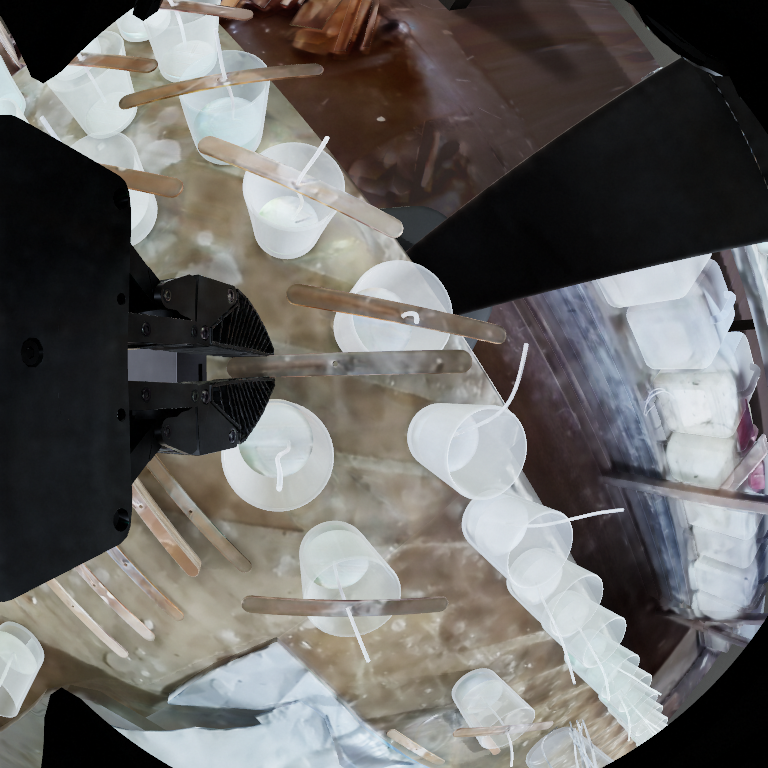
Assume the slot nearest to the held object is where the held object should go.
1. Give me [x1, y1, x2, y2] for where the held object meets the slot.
[170, 290, 300, 420]
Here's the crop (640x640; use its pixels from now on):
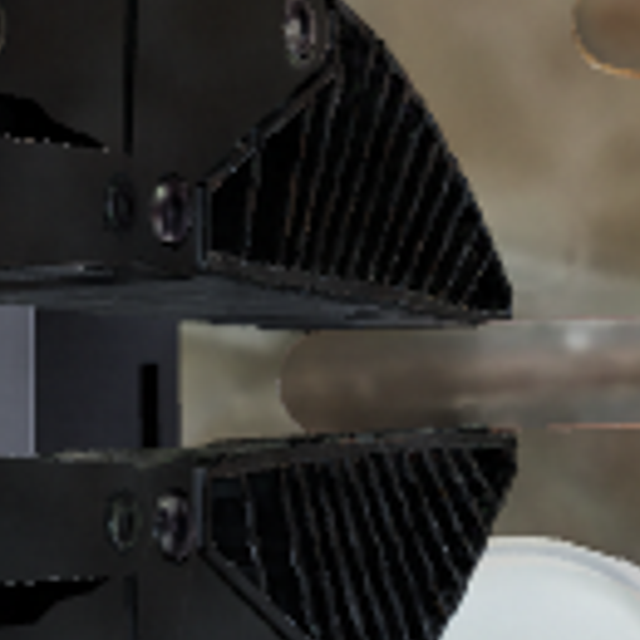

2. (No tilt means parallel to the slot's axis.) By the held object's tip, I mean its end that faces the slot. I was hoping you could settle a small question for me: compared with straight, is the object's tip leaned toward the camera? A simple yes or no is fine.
Yes

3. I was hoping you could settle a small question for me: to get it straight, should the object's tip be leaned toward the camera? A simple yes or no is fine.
No
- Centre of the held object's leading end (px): (280, 383)
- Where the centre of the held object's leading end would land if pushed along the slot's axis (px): (158, 387)
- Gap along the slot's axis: 16.5 mm

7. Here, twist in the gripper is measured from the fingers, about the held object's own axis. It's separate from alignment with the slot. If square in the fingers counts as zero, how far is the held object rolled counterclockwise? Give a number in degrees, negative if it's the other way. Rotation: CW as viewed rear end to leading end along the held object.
-1
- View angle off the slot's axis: 50°
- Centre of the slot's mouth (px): (149, 417)
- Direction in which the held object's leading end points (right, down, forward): [-0.99, 0.02, 0.10]
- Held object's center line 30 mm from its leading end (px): (549, 373)
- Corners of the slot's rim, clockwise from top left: (140, 360), (159, 361), (160, 474), (140, 475)
